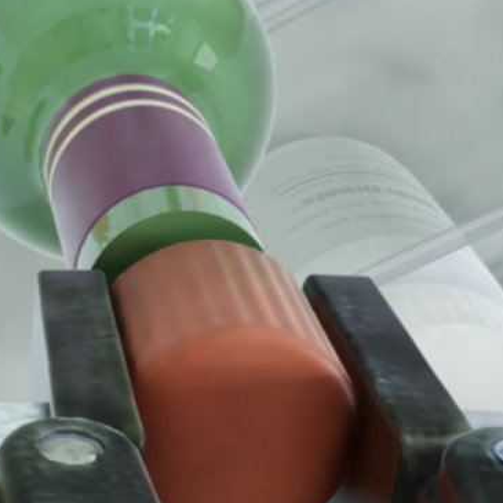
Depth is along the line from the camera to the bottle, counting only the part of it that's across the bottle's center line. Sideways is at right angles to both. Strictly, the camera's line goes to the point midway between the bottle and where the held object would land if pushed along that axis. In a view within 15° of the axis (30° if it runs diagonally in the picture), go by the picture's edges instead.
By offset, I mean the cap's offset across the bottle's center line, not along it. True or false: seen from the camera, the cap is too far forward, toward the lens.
False
